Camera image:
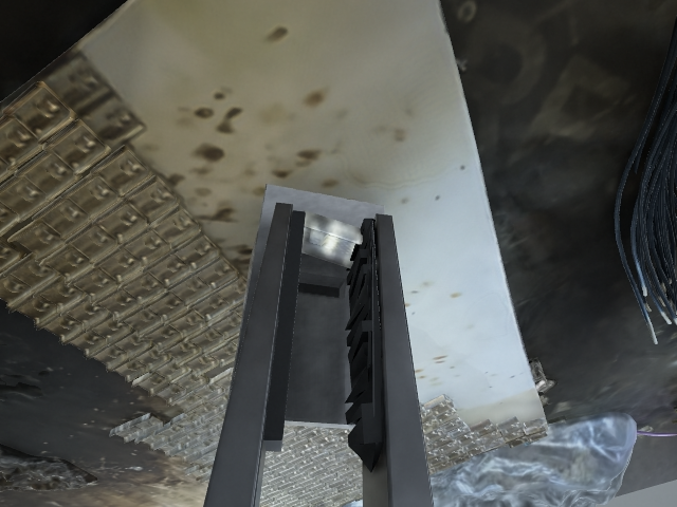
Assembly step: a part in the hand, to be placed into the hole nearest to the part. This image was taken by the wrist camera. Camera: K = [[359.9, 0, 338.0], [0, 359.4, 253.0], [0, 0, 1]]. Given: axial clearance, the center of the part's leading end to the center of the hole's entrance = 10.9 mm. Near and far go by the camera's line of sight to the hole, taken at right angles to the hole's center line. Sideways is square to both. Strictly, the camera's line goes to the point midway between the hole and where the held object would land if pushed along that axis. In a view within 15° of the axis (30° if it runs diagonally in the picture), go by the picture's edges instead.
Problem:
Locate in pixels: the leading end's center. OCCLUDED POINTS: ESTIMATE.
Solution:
[326, 254]
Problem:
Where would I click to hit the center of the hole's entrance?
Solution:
[315, 284]
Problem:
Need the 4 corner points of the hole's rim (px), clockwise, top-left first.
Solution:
[286, 270], [345, 278], [345, 298], [283, 290]
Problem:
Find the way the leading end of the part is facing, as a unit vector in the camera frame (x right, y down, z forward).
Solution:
[-0.14, 0.54, 0.83]
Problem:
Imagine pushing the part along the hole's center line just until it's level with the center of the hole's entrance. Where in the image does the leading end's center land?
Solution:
[318, 271]
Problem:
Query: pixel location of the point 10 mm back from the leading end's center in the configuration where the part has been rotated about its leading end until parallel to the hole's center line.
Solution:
[334, 236]
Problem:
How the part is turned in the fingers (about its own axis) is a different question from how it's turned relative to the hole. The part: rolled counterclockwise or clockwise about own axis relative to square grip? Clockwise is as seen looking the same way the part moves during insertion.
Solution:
Clockwise
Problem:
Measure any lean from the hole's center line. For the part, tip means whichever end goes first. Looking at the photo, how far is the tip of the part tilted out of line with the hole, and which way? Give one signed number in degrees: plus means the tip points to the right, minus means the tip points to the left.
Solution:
7.3°
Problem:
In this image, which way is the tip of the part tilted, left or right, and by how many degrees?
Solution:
Right, 7.3 degrees
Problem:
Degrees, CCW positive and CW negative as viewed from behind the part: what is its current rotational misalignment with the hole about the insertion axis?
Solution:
-15.0°
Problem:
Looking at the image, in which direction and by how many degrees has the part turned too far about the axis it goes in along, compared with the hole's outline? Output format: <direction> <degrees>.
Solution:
clockwise 15.0
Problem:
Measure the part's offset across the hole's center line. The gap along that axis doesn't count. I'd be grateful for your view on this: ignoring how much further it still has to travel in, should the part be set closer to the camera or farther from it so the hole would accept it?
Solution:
closer
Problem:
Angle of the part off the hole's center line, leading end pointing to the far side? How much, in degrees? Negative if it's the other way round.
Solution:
-3.3
